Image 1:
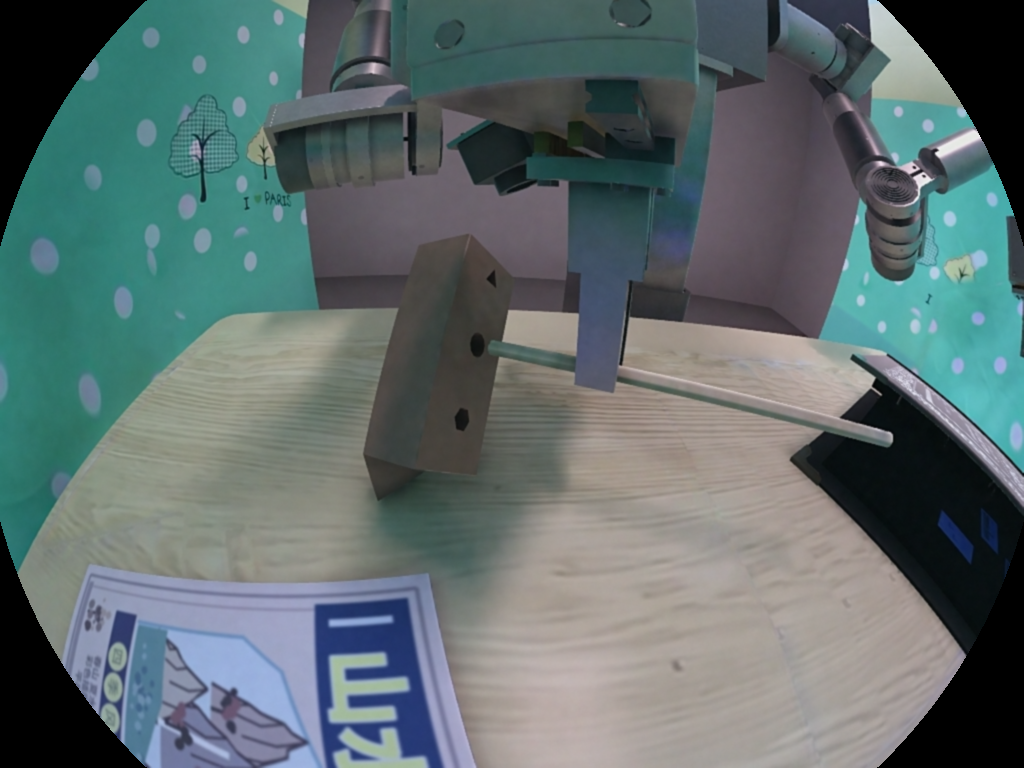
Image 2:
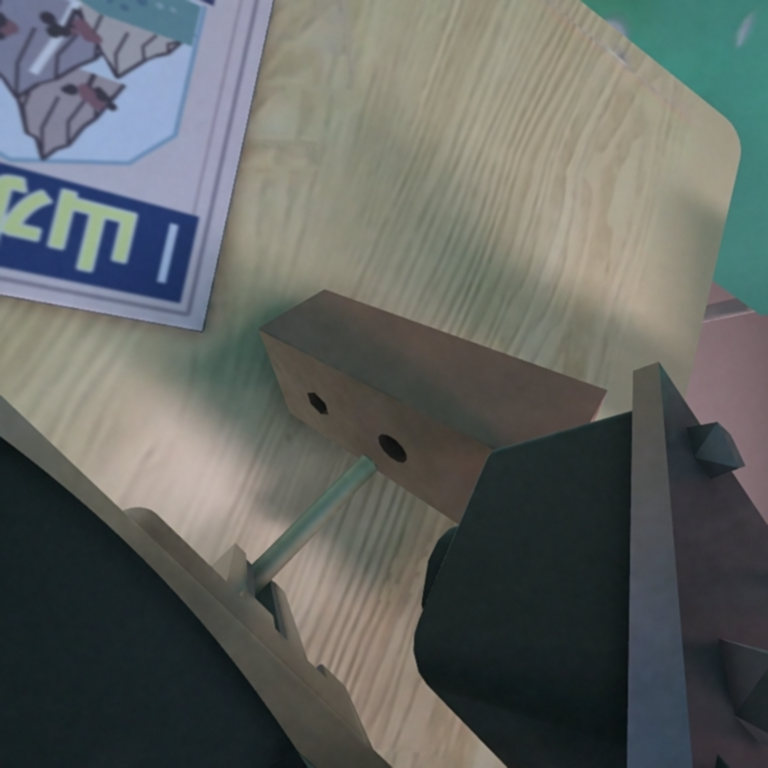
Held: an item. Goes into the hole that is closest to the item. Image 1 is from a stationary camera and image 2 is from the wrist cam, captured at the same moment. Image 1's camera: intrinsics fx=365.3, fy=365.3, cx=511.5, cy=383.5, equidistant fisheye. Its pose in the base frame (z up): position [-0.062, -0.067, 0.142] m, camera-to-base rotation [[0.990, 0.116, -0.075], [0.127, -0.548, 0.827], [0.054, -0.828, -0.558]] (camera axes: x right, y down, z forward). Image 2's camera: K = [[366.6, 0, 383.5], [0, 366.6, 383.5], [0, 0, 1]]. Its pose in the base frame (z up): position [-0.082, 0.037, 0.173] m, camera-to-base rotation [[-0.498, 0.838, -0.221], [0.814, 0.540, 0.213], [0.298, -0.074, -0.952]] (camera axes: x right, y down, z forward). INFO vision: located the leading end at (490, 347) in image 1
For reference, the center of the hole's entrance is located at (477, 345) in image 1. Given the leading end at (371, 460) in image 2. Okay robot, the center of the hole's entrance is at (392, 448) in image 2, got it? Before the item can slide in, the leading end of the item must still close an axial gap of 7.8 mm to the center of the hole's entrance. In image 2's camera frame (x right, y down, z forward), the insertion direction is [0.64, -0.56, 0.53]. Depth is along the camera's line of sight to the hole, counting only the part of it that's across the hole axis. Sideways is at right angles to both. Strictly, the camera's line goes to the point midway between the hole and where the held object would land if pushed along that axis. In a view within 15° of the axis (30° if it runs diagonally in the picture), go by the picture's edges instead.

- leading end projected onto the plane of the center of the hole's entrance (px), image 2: (388, 443)
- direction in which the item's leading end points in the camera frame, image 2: [0.69, -0.64, 0.33]
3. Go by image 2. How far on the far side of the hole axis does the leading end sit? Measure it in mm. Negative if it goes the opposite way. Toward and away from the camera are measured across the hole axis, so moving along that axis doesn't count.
-0.4
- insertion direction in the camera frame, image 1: [-0.87, -0.06, 0.49]
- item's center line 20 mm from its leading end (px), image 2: (319, 512)
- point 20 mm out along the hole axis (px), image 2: (346, 496)
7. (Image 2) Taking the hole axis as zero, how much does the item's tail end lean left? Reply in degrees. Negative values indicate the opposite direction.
0
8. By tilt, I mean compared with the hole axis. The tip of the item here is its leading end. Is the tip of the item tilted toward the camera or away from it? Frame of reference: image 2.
toward
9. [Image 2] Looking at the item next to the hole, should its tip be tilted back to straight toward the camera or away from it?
Its tip should be tilted back away from the camera.
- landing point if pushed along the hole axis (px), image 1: (475, 347)
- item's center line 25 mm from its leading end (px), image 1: (545, 358)
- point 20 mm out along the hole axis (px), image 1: (517, 345)
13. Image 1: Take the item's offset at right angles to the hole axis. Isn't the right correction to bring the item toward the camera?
No
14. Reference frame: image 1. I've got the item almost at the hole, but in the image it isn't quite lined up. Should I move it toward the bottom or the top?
top
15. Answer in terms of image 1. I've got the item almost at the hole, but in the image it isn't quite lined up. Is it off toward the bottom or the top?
bottom
